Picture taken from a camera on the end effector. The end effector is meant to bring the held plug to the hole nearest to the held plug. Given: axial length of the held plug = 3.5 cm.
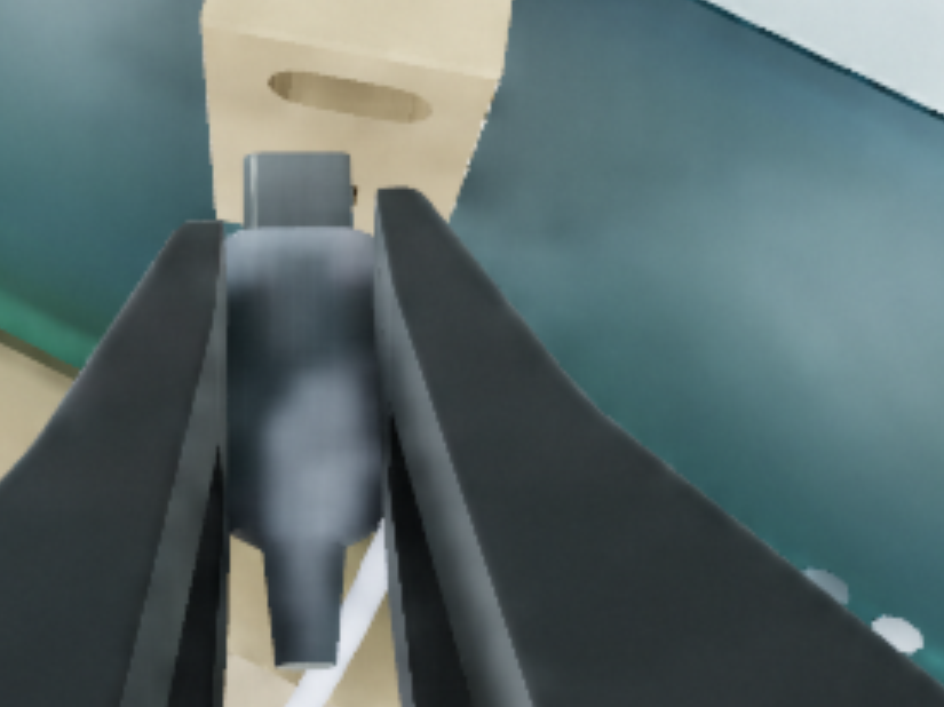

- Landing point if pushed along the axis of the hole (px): (310, 87)

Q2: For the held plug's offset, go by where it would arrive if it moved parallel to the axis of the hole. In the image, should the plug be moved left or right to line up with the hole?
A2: Right

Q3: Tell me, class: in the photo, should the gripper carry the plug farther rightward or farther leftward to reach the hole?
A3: It should carry it farther rightward.

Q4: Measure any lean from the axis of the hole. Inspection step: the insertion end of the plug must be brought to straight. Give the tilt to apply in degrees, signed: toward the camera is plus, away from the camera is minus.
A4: 4.5°

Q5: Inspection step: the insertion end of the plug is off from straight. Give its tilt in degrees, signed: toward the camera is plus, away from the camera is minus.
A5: -4.5°

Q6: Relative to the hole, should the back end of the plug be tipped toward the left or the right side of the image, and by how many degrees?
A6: Toward the left side, 11.5 degrees

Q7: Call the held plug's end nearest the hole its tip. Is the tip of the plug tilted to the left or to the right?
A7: The tip is tilted to the left.
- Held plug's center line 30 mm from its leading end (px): (304, 589)
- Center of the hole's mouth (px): (350, 97)
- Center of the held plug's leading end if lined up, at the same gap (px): (337, 167)
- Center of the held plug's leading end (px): (297, 158)
